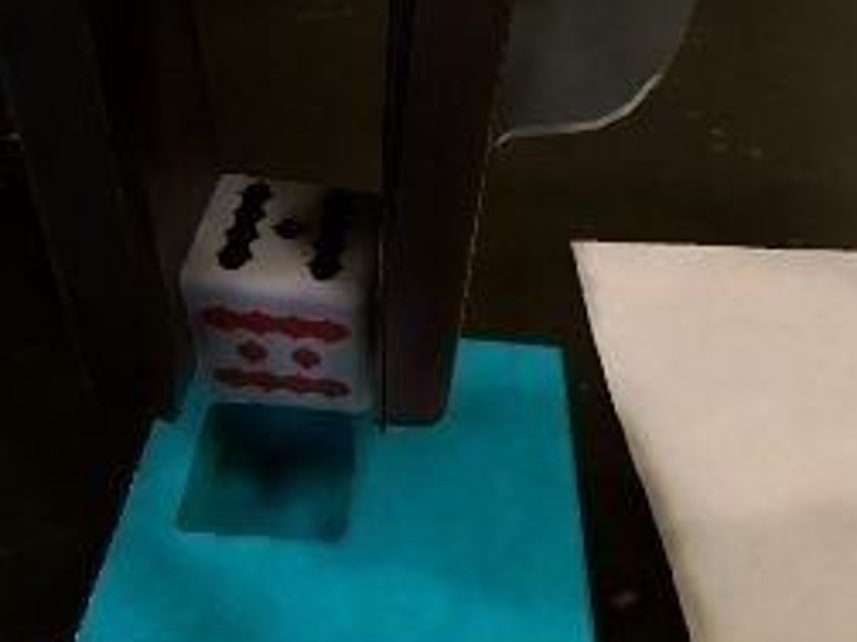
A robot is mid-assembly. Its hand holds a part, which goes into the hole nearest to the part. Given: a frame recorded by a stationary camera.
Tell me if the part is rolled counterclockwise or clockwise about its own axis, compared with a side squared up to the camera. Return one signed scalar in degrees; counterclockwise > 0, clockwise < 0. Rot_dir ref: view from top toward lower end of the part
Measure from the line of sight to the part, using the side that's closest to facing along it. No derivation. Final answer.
-13
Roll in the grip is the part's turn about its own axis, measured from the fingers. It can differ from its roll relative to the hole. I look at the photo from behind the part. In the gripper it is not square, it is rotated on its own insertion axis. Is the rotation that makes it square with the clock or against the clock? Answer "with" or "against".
against
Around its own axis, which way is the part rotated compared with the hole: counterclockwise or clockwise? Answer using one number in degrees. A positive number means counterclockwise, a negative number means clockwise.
-2
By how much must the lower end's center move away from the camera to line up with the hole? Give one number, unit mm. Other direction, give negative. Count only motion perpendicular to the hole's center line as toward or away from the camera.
-5.6
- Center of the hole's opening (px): (273,467)
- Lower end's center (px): (299,352)
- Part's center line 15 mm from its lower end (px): (292,236)
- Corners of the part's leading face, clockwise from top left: (239,293), (384,310), (366,420), (201,401)
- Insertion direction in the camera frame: [-0.12, 0.64, 0.76]
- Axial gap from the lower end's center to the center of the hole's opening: 12.1 mm
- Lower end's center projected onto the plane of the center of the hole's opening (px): (304,424)
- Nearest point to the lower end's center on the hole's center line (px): (263,396)
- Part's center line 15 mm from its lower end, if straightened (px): (290,236)
